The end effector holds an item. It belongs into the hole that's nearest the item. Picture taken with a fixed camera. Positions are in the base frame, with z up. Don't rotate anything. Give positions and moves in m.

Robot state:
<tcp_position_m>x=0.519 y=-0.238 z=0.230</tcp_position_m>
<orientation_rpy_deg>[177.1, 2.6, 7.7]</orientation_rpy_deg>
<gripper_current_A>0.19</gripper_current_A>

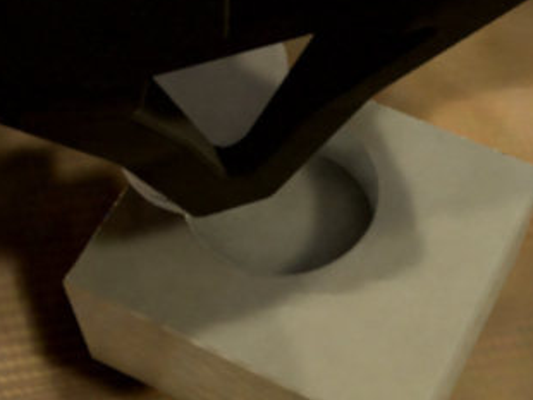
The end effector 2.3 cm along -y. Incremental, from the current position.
x=0.000 y=-0.023 z=0.000

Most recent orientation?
[177.1, 2.6, 7.7]
